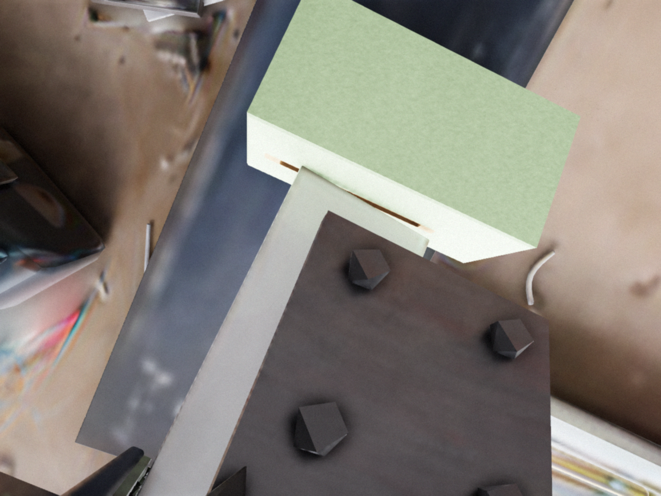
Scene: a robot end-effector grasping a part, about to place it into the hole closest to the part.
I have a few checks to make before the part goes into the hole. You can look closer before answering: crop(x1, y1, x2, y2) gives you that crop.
crop(180, 30, 510, 360)
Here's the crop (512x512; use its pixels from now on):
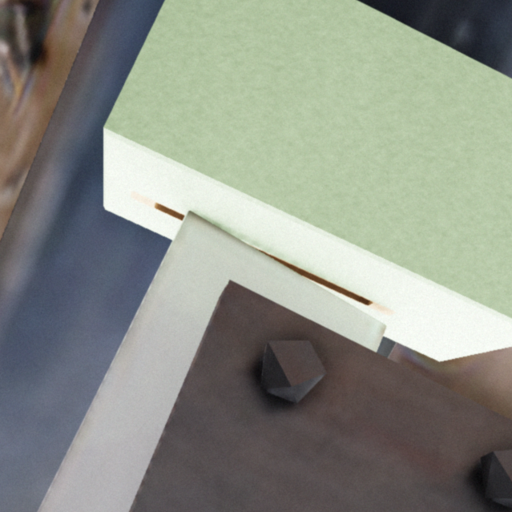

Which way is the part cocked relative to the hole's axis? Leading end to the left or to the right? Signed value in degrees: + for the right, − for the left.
1.3

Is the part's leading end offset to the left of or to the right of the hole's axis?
Right

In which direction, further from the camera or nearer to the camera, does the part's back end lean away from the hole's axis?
Nearer

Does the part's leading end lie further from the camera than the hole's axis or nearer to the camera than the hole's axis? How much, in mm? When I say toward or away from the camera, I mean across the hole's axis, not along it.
Nearer, 2.4 mm

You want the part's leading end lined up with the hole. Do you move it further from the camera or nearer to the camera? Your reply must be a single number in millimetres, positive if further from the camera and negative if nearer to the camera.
2.4

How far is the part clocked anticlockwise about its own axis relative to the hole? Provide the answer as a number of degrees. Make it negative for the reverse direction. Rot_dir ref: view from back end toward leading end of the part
-6.4

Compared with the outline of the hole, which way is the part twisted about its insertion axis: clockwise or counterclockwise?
It's twisted clockwise.

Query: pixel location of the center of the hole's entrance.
(264,255)

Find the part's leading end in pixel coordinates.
(291,266)

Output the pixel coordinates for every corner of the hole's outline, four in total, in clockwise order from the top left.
(155,201), (374,302), (367,305), (153,207)

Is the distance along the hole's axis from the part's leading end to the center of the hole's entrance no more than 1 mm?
Yes

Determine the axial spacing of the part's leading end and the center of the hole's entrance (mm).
0.8 mm

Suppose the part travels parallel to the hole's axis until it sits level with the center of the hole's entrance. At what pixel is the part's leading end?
(292,262)

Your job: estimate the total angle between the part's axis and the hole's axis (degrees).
3.0°
